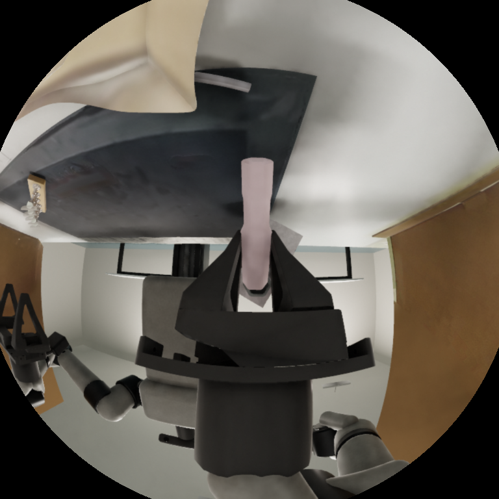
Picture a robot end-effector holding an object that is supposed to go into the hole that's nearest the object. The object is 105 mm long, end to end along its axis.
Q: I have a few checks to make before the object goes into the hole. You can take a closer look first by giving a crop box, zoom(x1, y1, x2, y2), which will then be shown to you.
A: zoom(180, 190, 350, 360)
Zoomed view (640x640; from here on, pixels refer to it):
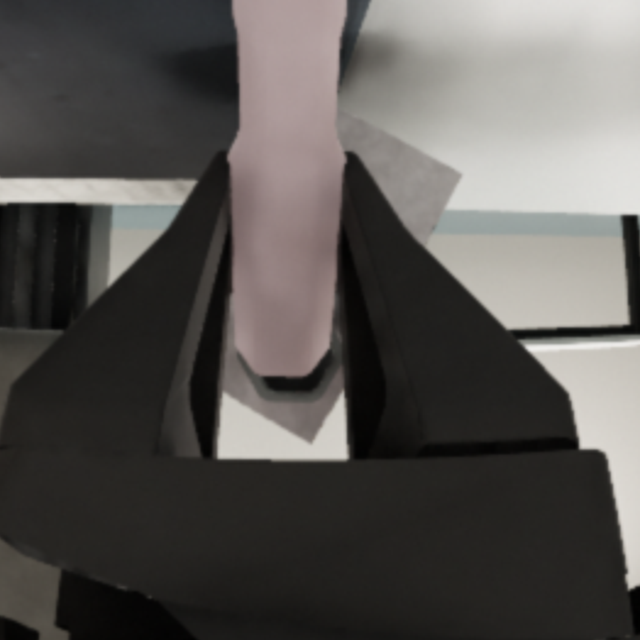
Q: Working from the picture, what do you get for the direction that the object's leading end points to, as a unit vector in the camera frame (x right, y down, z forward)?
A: [0.00, 0.79, 0.61]
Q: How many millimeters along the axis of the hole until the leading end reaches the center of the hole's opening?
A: Hard to tell from nearly end-on: probably 26 to 48 mm. A side view would help.
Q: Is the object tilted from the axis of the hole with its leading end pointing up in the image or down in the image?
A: Down
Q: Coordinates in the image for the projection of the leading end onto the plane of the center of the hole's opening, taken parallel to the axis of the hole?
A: (289, 353)
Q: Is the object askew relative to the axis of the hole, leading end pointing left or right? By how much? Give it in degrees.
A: 3° left
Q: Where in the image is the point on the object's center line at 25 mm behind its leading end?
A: (284, 269)
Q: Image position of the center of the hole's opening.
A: (290, 353)
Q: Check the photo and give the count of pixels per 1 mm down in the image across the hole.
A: 3.4
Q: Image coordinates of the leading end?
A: (282, 347)
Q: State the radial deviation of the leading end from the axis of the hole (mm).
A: 0.3
